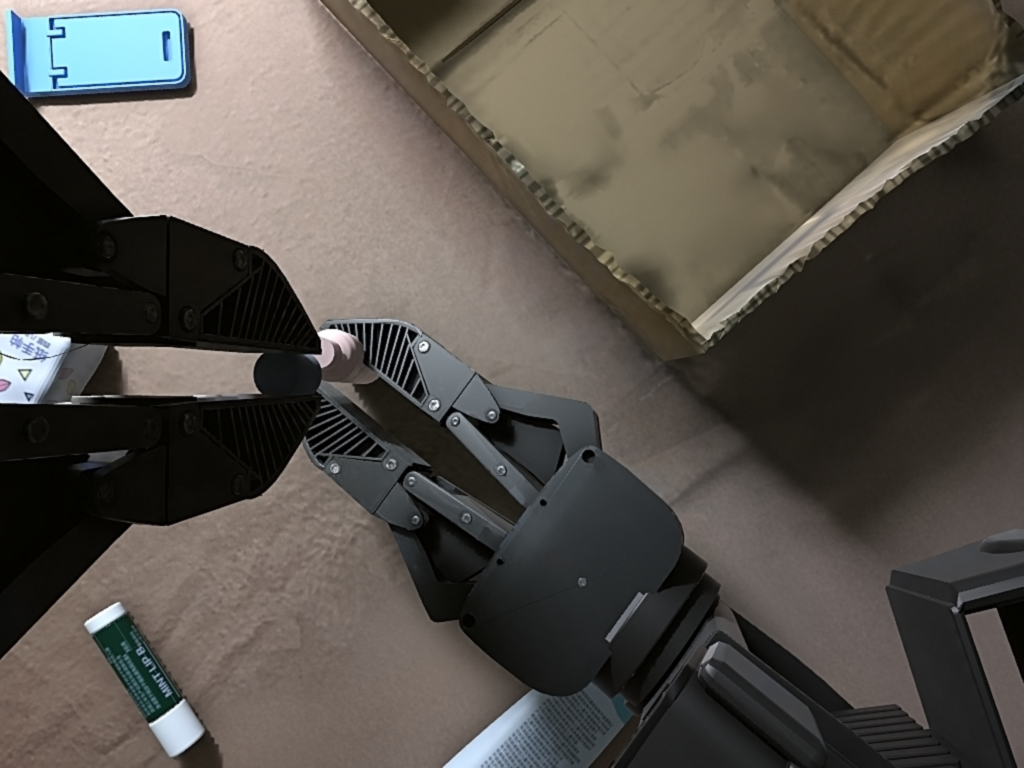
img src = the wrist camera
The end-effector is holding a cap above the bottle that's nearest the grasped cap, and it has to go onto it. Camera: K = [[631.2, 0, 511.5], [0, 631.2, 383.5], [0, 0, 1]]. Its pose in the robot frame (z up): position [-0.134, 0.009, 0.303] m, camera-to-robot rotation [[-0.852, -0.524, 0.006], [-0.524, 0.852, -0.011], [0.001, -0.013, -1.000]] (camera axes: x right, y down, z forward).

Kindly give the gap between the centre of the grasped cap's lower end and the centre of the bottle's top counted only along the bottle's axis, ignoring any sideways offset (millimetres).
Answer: 27
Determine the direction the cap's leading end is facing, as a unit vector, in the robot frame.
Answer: [-0.21, -0.14, -0.97]
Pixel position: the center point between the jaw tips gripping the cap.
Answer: (283, 374)
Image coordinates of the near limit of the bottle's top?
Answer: (334, 354)
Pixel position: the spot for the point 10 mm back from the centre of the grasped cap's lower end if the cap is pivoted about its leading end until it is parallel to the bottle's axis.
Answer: (291, 374)
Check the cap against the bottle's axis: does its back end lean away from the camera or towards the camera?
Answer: away
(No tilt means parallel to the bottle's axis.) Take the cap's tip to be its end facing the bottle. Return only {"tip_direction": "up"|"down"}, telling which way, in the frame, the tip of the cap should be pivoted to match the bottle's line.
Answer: {"tip_direction": "down"}
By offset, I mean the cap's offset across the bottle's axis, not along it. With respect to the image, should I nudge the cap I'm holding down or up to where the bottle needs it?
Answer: up
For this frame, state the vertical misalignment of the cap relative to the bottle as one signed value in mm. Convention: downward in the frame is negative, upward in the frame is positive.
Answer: -8 mm
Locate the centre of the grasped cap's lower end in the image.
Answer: (302, 375)
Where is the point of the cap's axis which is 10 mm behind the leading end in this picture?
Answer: (283, 374)
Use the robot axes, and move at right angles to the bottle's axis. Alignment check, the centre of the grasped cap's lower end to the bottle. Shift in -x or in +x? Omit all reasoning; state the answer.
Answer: +x
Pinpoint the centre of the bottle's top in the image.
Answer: (318, 352)
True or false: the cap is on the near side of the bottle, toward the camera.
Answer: True
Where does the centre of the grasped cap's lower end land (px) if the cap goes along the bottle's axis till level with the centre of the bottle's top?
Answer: (327, 377)
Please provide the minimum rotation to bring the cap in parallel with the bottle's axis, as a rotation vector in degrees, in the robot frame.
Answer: [8, -12, 0]
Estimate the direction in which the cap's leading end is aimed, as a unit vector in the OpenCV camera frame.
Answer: [0.25, 0.01, 0.97]
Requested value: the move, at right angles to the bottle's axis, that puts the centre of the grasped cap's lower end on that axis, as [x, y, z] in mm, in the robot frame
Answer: [7.3, -5.9, 0.0]
